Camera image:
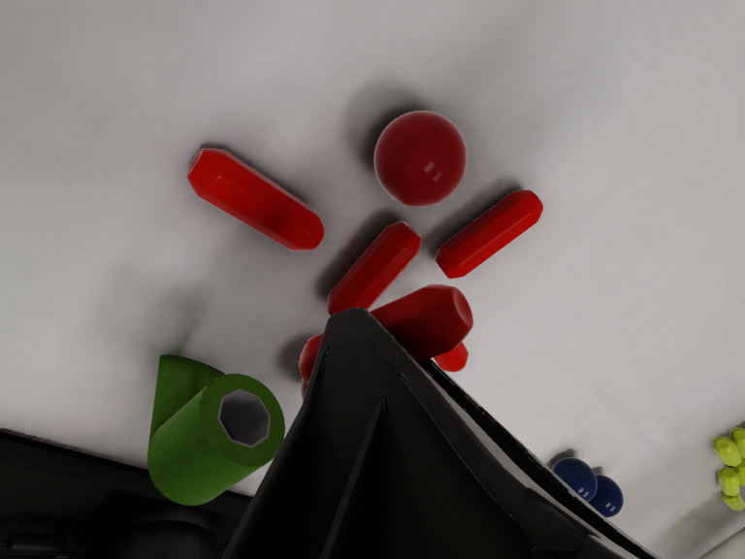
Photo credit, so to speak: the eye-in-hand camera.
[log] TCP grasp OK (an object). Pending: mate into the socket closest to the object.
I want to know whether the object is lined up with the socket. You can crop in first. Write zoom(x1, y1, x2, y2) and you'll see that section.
zoom(160, 160, 500, 500)
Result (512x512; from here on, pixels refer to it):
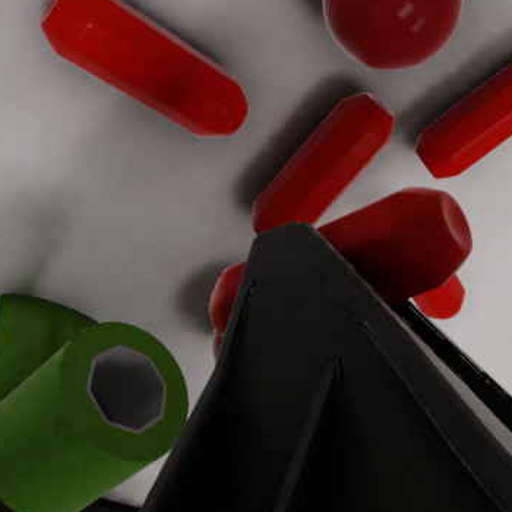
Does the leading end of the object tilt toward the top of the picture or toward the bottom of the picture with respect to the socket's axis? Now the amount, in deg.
12° up
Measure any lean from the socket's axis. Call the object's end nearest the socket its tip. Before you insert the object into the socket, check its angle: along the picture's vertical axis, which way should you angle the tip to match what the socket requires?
Down
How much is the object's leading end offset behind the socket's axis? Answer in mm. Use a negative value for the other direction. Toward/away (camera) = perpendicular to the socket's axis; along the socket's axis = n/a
0.2
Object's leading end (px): (228, 314)
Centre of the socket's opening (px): (128, 387)
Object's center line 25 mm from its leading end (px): (326, 274)
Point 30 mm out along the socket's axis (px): (210, 324)
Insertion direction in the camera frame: [-0.69, 0.57, 0.45]
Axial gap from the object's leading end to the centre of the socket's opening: 35.0 mm
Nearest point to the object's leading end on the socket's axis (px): (226, 312)
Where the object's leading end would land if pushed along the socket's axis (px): (131, 389)
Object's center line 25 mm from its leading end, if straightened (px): (313, 250)
